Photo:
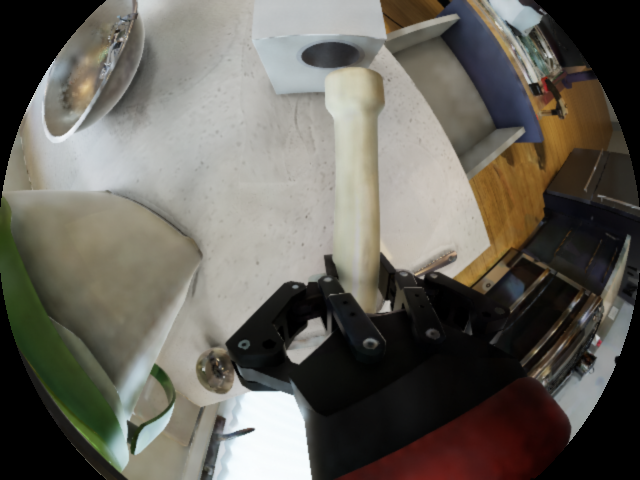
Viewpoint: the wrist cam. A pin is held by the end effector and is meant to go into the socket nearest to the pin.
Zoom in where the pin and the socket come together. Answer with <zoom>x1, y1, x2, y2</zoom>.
<zoom>200, 20, 510, 330</zoom>
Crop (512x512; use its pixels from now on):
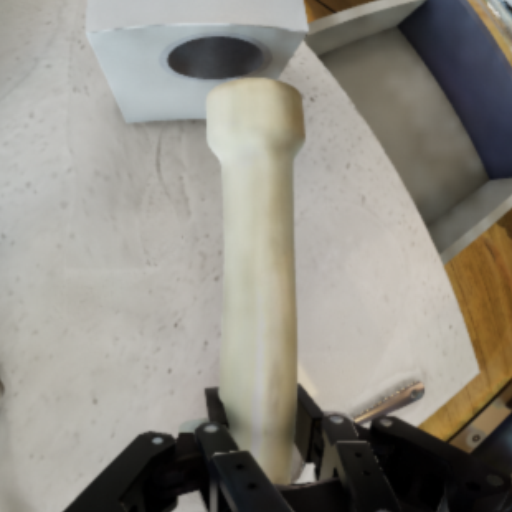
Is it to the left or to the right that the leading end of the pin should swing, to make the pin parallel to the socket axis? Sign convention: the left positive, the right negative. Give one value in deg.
+1
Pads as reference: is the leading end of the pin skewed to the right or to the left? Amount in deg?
0°
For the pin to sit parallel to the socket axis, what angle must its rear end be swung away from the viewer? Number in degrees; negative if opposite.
0
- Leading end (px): (254, 95)
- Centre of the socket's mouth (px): (215, 60)
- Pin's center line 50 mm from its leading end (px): (259, 210)
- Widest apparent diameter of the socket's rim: 97 px
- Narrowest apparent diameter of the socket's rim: 43 px
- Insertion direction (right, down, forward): [-0.04, -0.95, -0.31]
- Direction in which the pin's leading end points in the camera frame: [-0.03, -0.95, -0.30]
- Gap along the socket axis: 18 mm
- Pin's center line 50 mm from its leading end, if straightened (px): (260, 210)
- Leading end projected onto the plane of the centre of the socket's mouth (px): (251, 60)
